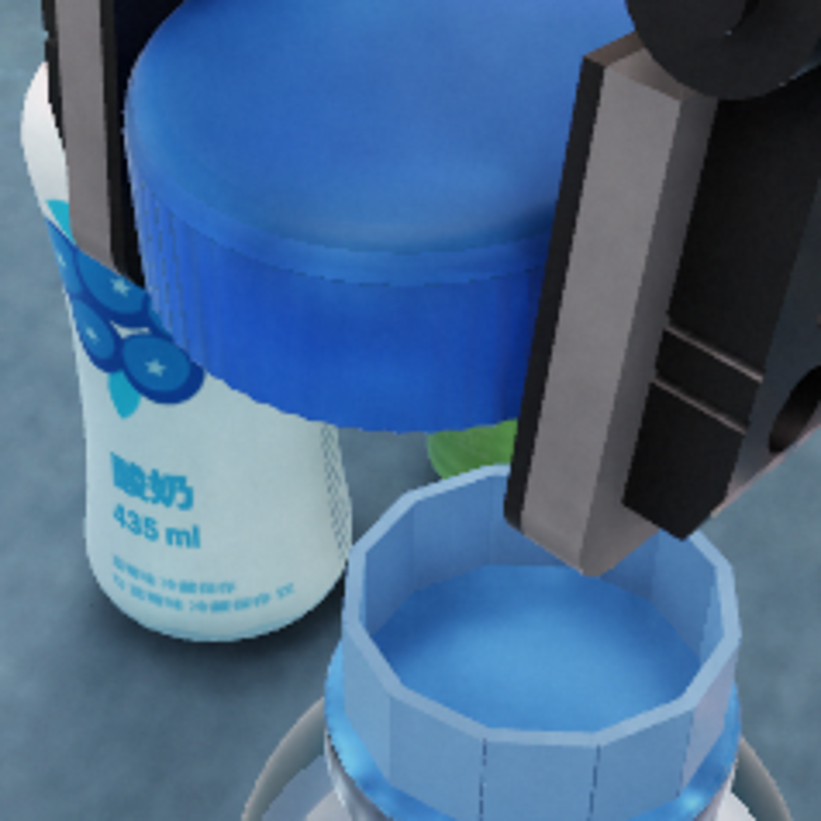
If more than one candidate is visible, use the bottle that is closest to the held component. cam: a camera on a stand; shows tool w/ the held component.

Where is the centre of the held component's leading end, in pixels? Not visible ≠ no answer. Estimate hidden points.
(412, 244)
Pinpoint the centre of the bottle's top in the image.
(540, 593)
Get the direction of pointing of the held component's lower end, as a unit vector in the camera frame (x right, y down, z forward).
[0.02, 0.67, 0.74]
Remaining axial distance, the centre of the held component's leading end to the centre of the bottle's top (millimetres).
32.5 mm
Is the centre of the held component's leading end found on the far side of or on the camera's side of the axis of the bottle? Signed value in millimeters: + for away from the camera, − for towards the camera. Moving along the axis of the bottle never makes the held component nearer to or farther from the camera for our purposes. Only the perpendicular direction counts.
3.5
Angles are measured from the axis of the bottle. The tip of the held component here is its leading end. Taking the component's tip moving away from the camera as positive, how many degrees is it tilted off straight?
6°
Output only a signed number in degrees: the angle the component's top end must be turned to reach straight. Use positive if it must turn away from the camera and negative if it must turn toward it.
6
